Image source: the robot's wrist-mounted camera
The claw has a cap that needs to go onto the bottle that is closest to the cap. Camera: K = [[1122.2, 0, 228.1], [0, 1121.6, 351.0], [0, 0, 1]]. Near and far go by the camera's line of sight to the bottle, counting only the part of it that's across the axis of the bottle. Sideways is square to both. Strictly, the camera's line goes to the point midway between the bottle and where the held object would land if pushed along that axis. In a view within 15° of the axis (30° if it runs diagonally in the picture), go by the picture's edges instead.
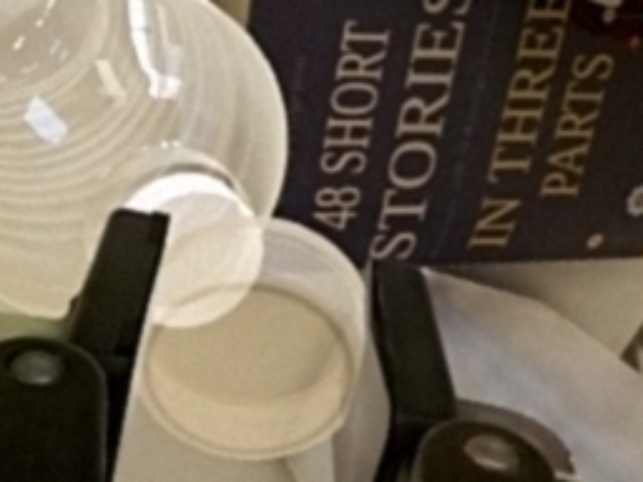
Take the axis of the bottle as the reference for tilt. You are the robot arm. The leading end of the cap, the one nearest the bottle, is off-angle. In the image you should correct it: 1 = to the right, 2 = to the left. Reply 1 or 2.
2
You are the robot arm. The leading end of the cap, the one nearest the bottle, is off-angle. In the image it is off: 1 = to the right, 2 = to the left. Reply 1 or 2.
1
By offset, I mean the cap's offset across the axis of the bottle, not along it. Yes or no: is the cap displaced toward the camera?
Yes
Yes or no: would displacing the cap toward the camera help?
No
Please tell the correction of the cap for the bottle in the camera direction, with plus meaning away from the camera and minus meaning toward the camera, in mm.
+6.5 mm
